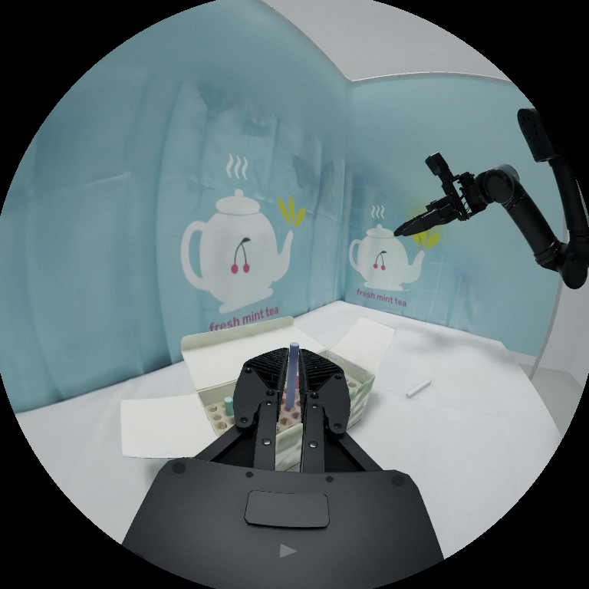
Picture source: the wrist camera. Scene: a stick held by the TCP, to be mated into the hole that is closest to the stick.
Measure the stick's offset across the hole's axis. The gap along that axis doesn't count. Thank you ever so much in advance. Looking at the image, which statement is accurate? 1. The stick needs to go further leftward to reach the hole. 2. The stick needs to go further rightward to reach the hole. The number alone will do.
2
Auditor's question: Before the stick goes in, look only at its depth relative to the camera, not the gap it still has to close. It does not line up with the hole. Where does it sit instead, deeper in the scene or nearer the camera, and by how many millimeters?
Deeper in the scene, 2.7 mm
